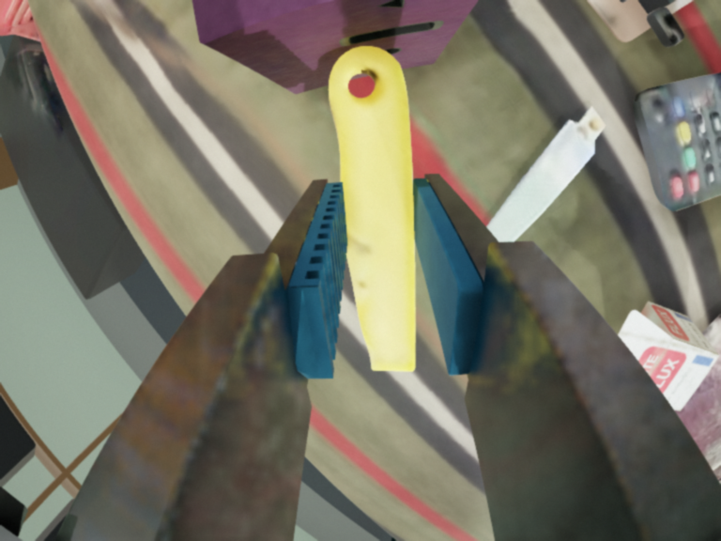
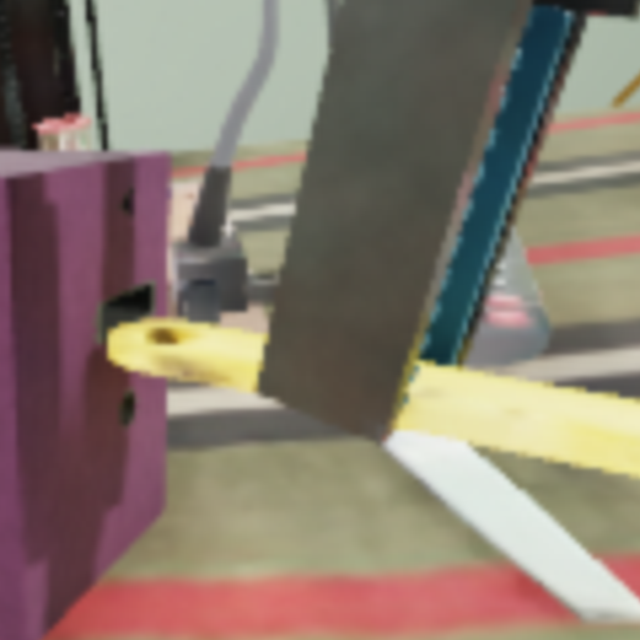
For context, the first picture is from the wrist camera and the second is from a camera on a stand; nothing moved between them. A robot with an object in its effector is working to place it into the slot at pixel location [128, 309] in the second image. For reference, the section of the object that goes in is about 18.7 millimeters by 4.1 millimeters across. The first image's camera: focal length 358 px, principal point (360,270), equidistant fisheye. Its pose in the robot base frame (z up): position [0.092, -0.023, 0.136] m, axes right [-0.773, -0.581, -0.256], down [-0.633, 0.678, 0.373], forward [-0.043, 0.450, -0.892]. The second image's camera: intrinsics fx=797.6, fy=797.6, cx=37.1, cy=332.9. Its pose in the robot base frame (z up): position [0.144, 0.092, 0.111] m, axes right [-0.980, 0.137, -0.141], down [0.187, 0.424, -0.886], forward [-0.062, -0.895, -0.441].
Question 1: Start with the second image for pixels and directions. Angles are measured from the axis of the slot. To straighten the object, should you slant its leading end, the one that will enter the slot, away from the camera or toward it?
toward
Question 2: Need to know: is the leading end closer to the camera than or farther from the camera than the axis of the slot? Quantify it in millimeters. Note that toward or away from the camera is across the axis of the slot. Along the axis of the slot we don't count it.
6 mm closer
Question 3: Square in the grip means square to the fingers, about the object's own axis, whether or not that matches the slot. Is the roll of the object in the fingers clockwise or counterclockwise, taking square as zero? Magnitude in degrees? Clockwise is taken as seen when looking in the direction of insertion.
1° counterclockwise
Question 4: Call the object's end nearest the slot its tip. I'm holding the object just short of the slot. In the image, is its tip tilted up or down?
Up
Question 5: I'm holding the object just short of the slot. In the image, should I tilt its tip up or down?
Down
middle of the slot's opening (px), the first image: (391,32)
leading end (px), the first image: (363,46)
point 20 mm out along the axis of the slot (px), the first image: (411,110)
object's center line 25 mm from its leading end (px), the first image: (373,145)
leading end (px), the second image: (117,336)
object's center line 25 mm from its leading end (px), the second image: (255,362)
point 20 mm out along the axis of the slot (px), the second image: (238,323)
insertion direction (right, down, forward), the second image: [-0.84, -0.13, 0.52]
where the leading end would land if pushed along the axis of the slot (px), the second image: (109,334)
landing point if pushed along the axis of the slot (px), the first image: (362,41)
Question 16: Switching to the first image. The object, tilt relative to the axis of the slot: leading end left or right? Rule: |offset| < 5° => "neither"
right
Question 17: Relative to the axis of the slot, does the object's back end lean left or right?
left
